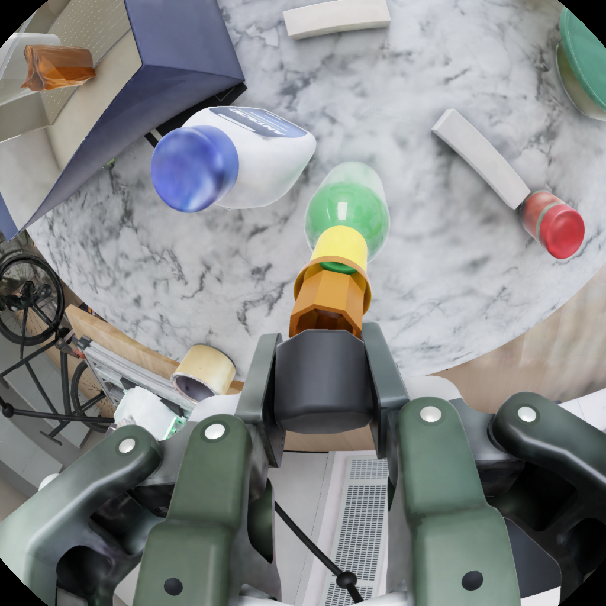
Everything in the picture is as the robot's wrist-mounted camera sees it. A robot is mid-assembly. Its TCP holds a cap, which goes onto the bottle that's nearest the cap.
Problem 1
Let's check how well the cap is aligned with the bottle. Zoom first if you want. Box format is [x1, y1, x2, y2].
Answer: [230, 280, 420, 470]
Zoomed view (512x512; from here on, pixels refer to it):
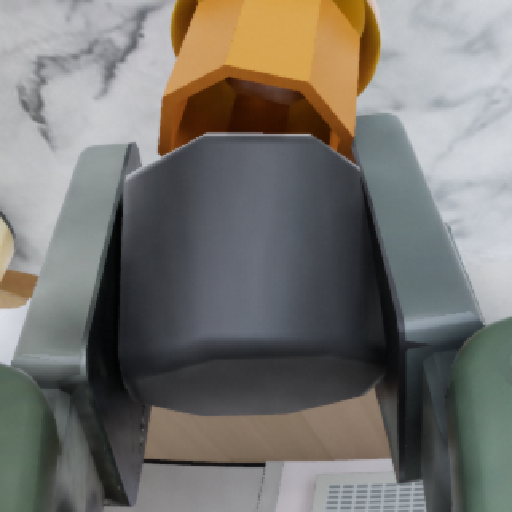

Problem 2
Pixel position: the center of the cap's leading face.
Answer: [245, 193]

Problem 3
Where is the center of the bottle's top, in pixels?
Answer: [251, 146]

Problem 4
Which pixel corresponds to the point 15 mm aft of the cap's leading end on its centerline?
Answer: [253, 327]

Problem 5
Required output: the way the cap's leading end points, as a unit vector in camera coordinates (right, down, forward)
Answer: [-0.02, -0.77, 0.64]

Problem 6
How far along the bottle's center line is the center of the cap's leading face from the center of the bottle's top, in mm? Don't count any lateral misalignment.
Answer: 4 mm

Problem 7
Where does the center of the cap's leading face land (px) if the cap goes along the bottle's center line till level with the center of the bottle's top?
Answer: [252, 165]

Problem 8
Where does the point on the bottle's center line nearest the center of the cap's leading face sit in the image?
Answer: [245, 174]

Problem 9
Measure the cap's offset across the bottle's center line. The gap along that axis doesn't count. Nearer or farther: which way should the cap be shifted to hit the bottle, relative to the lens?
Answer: Nearer

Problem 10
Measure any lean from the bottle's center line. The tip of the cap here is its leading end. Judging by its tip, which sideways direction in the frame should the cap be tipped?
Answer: Right

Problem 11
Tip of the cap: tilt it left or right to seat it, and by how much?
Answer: Right by 14.0°

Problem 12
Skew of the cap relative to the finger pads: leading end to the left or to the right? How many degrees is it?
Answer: 0.5 deg right

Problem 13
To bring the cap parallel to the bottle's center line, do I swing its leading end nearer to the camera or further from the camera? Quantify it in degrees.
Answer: 11.4 deg further

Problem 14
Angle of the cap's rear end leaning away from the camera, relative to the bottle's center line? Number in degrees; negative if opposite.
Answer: 11.4
